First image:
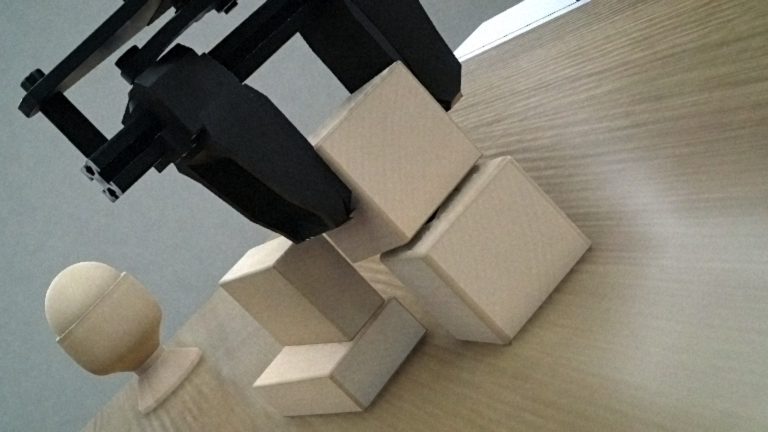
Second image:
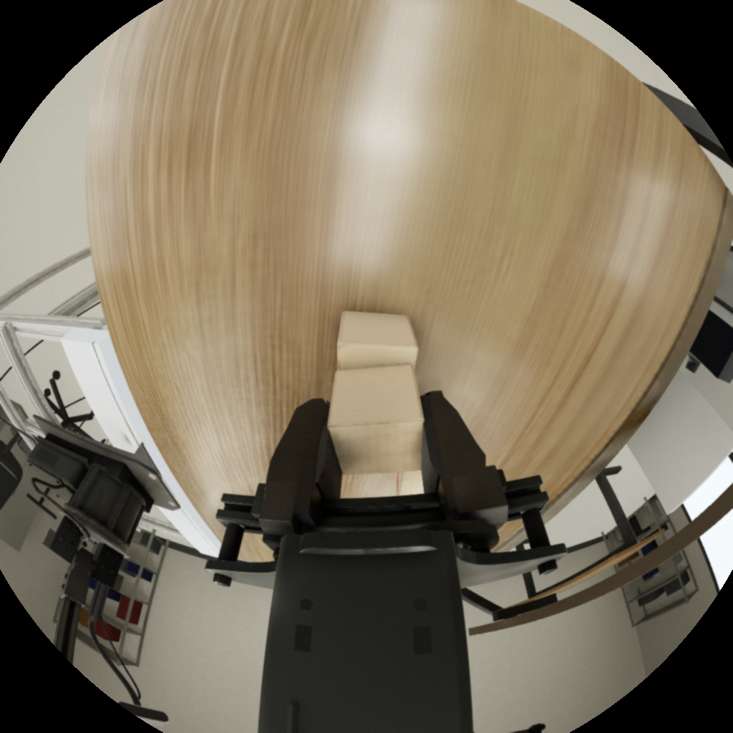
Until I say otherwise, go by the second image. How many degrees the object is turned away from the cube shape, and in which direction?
9.9° counterclockwise
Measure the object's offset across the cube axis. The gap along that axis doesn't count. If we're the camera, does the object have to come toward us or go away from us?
toward us
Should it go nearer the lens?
Yes
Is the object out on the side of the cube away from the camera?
Yes
